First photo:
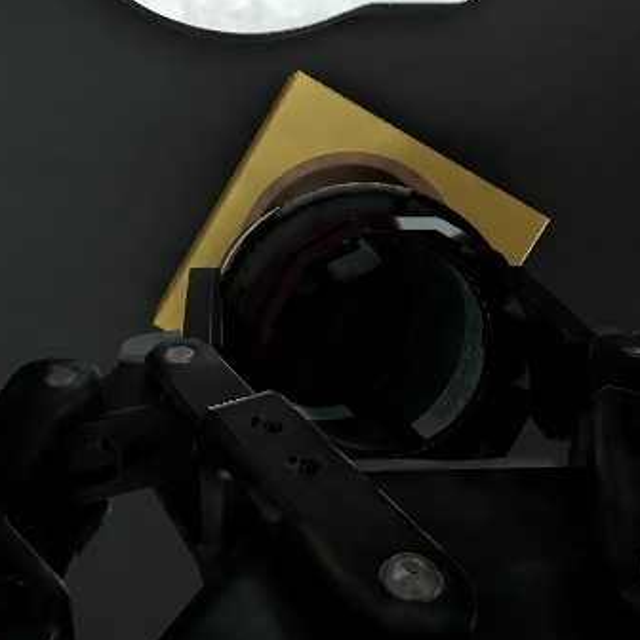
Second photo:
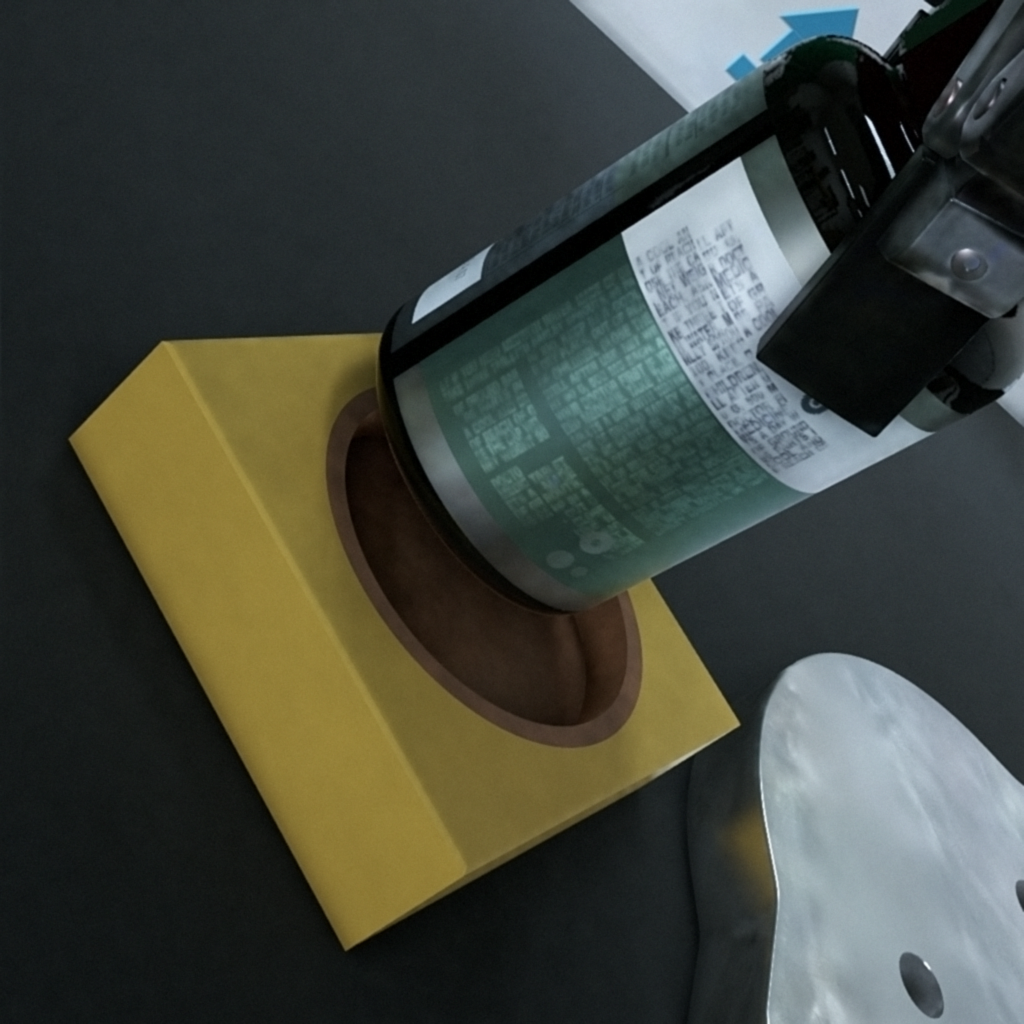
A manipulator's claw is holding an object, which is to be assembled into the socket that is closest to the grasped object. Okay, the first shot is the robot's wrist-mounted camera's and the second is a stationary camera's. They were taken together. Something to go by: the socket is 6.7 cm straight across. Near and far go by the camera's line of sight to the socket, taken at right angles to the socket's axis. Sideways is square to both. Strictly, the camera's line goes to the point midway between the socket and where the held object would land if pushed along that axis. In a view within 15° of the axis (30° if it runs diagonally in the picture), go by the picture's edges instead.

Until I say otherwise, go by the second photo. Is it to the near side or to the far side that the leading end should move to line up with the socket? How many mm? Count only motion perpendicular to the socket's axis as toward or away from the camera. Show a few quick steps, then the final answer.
The second photo: leading end at (484, 464), socket at (494, 557)
The first photo: leading end at (309, 301), socket at (348, 265)
Let g be the gap along the axis, d the offset away from the second photo's camera, and s the offset downward in the second photo
s ≈ -14.1 mm
In the second photo it looks 9.0 mm out along the axis: 0.85 g + 0.53 d + 0.02 s = 9.0
In the first photo it looks -1.0 mm out along the axis: 0.26 g - 0.86 d - 0.44 s = -1.0
Solving: g = 4.8 mm, d = 9.8 mm
So: 9.8 mm to the near side

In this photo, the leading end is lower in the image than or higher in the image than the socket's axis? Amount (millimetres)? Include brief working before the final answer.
Leading end at (484, 464), socket at (494, 557)
Gap along the axis ≈ 4.7 mm
Pushed straight in, it lands at (467, 478)
Its miss has a component of 78.3 px toward the top of the picture
Scale that way ≈ 5.56 px/mm
Offset = 78.3 / 5.56 = 14.1 mm
So: 14.1 mm higher

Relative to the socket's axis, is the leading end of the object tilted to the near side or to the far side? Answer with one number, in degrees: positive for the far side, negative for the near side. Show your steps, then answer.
If it were straight, the object would be seen about 60° from end-on
It's seen about 62° from end-on
Its back end leans 62 - 60 = 2° to the far side, so its leading end points to the near side
So: -2

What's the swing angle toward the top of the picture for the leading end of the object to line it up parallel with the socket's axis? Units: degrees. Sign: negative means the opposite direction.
-8

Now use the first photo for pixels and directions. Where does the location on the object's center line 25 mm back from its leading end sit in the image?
(321, 309)

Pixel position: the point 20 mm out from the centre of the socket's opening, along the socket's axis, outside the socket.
(361, 277)

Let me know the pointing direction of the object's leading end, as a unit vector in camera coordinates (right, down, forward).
[-0.01, 0.01, 1.00]

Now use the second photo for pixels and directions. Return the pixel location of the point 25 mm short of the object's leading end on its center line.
(594, 399)

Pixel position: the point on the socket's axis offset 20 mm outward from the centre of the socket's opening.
(572, 496)

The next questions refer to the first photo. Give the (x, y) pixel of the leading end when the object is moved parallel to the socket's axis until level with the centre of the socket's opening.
(307, 298)

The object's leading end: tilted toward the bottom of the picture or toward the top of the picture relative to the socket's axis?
Down

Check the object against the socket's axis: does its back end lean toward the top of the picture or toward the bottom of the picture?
Up

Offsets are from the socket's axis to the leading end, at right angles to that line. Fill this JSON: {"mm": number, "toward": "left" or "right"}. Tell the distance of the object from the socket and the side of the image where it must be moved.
{"mm": 13.2, "toward": "right"}

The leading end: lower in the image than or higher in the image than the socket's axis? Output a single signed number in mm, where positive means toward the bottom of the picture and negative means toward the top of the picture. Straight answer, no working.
11.0

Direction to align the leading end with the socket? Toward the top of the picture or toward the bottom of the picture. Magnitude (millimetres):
11.0 mm up
